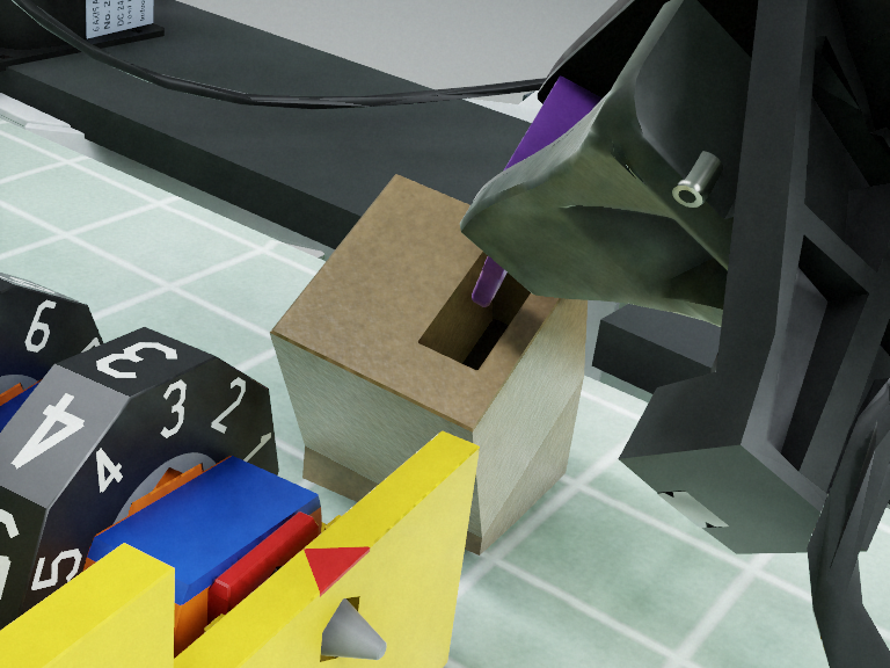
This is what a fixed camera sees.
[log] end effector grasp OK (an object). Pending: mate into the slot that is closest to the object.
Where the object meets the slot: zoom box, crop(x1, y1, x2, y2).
crop(380, 80, 740, 440)
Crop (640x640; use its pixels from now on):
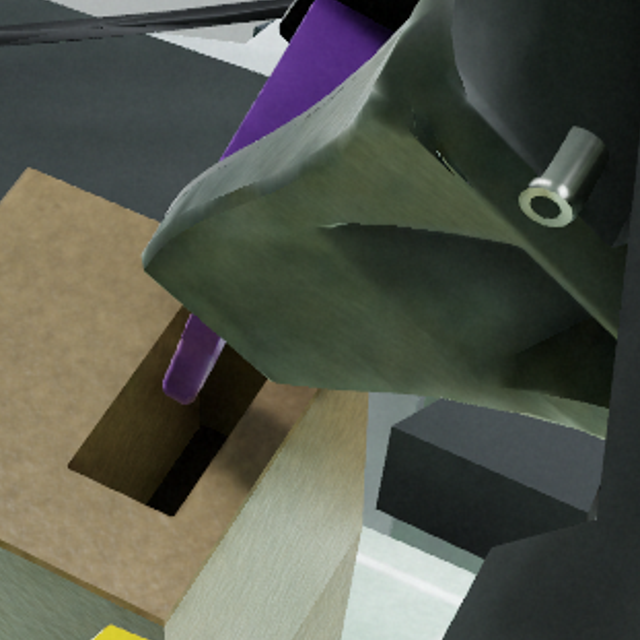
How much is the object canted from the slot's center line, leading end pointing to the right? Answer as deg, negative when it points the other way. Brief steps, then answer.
Leading end at [218, 323]
10 mm back along its center line: [235, 284]
If it were straight, that would be at [215, 269]
The difference has a component of 19.2 px to the right
At about 8.9 px/mm, that's 19.2 / 8.9 = 2.2 mm
Its rear end leans asin(2.2 / 10) = 13° that way, so its leading end points to the left
=> -13
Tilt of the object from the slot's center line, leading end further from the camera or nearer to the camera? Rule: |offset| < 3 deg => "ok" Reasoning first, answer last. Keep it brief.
Leading end at [218, 323]
10 mm back along its center line: [235, 284]
If it were straight, that would be at [215, 269]
The difference has a component of 13.3 px nearer to the camera
At about 6.99 px/mm, that's 13.3 / 6.99 = 1.9 mm
Its rear end leans asin(1.9 / 10) = 11° that way, so its leading end points further from the camera
=> Further
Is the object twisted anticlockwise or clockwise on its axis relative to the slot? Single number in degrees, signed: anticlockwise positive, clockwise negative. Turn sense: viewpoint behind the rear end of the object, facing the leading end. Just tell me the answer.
4
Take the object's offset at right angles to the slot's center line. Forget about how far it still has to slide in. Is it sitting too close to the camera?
No
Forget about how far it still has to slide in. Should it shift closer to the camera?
Yes
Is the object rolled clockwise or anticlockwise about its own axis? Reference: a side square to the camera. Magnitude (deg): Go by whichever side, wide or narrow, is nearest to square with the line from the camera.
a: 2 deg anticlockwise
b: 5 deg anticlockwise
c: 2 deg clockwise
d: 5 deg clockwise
d
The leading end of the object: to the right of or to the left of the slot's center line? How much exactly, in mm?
4.4 mm right
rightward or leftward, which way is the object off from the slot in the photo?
rightward
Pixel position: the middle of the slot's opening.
[183, 399]
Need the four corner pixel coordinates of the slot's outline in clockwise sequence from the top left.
[194, 288], [298, 334], [173, 518], [65, 467]
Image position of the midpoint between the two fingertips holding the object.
[320, 205]
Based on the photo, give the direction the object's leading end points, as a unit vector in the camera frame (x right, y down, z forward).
[-0.16, 0.39, 0.91]
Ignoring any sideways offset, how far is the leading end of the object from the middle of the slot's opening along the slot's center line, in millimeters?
3.3 mm
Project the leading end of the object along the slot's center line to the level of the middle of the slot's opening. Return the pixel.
[218, 340]
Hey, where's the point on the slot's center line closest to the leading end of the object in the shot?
[182, 382]
